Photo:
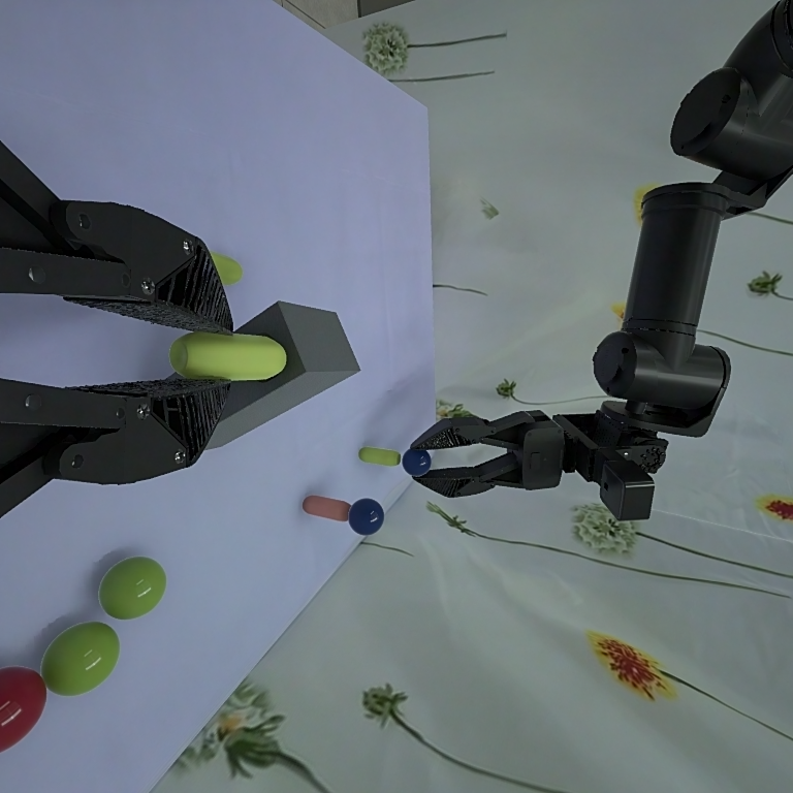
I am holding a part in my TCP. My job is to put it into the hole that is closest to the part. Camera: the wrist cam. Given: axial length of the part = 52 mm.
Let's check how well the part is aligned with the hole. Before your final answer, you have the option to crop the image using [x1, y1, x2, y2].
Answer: [130, 200, 380, 450]
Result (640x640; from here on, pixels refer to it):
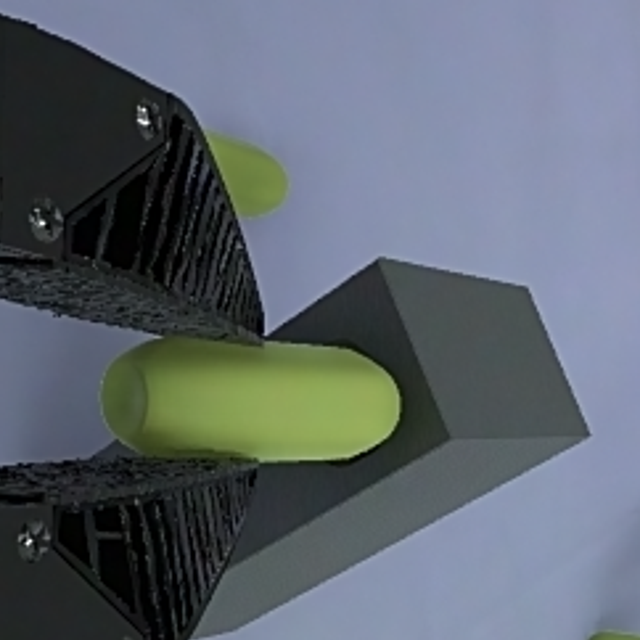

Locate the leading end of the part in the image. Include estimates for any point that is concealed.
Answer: [377, 404]

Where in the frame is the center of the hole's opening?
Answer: [340, 403]

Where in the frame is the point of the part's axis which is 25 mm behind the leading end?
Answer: [269, 401]

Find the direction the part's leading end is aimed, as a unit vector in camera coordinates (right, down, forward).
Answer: [0.52, -0.05, 0.85]

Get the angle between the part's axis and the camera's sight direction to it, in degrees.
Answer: 47

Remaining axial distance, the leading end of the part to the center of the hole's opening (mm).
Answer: 1.0 mm

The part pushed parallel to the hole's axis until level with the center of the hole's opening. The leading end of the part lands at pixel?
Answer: [380, 404]

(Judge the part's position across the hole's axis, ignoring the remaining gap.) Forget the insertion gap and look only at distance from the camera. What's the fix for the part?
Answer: Move it away from the camera.

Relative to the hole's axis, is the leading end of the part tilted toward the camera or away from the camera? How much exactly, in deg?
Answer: 7° toward

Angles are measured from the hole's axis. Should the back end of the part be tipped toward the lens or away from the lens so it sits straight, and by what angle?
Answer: Toward the lens, 7°

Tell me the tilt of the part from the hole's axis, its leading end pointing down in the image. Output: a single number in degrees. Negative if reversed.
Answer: 0

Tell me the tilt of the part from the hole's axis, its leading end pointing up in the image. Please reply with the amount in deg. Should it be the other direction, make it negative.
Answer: 0

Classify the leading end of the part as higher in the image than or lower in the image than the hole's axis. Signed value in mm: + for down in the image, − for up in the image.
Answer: 0.1

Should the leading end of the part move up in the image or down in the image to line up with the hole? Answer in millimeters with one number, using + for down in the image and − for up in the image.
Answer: -0.1
